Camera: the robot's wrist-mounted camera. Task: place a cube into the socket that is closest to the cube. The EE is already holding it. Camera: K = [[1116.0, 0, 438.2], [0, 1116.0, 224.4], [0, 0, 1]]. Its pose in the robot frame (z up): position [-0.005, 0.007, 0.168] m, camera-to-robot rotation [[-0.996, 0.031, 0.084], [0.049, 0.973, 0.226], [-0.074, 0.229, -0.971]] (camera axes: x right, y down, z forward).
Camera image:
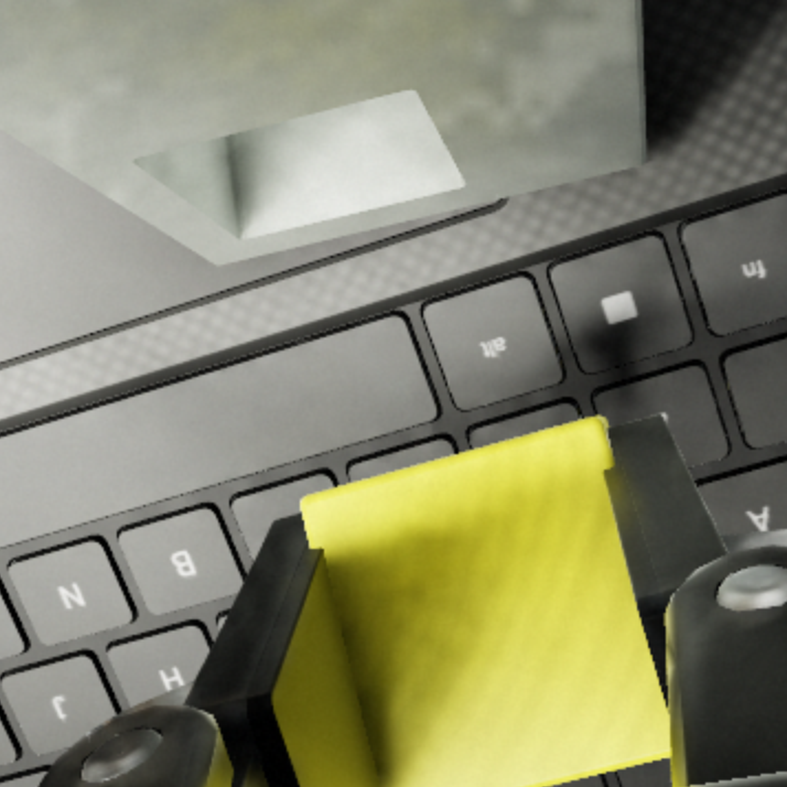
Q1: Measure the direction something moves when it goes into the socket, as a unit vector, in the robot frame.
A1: [0.18, -0.85, -0.50]
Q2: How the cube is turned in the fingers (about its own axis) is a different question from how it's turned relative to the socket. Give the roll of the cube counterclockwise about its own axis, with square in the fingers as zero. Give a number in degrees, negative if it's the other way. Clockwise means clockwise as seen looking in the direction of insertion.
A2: 1
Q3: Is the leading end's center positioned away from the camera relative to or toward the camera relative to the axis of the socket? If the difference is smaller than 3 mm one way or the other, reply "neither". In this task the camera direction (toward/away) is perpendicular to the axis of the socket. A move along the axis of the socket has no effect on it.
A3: neither
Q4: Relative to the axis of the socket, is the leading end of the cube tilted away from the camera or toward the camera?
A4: toward
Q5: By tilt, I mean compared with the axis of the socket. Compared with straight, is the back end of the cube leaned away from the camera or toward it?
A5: Away from the camera
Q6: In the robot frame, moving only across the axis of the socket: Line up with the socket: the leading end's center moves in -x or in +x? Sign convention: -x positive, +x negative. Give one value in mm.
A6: -10.9
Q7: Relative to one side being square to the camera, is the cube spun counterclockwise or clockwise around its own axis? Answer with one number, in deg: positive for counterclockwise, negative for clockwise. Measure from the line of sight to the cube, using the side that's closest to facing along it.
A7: 8
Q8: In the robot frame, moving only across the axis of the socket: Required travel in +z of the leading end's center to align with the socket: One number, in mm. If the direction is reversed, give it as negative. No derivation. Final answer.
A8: 1.6
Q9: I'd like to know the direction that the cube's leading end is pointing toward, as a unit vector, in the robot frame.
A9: [0.25, -0.89, -0.39]
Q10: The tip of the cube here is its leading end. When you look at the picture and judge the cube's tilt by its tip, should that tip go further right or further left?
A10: The tip should go further right.
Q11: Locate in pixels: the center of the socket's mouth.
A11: (315, 174)
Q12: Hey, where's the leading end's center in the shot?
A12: (468, 451)
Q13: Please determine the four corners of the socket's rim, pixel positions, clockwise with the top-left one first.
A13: (129, 160), (414, 88), (467, 186), (240, 240)
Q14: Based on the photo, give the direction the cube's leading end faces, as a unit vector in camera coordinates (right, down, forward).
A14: [-0.26, -0.94, 0.20]
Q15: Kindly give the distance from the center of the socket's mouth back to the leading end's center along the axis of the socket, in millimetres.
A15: 33.5 mm
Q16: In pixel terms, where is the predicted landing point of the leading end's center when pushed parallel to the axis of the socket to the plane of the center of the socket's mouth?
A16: (412, 157)
